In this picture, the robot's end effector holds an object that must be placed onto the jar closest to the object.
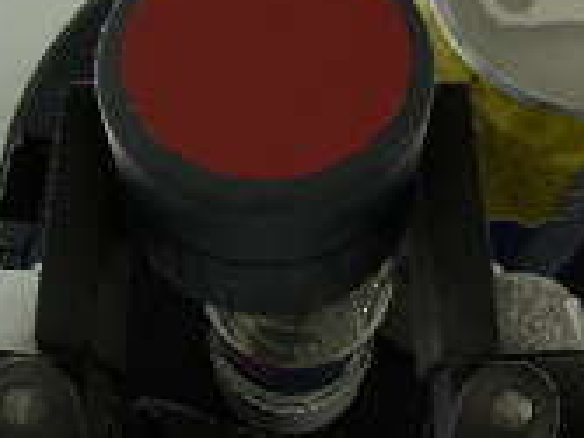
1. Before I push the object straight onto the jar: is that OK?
Not yet. Shift the object 5 mm right and 5 mm away from the camera. Then push it straight on.
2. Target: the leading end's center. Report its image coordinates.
[268, 177]
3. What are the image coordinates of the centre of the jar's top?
[297, 248]
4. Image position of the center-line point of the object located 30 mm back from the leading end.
[265, 65]
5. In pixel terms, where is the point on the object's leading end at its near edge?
[263, 318]
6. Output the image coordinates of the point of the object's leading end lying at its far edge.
[272, 55]
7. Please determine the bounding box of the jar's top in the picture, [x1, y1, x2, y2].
[213, 173, 381, 330]
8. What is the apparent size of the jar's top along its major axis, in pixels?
169 px
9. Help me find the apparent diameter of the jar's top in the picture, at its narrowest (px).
155 px
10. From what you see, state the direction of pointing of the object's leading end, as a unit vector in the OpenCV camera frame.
[-0.01, 0.56, 0.83]
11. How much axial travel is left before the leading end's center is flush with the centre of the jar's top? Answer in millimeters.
42 mm
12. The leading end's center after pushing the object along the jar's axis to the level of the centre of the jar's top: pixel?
[270, 271]
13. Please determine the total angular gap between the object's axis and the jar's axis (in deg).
1°
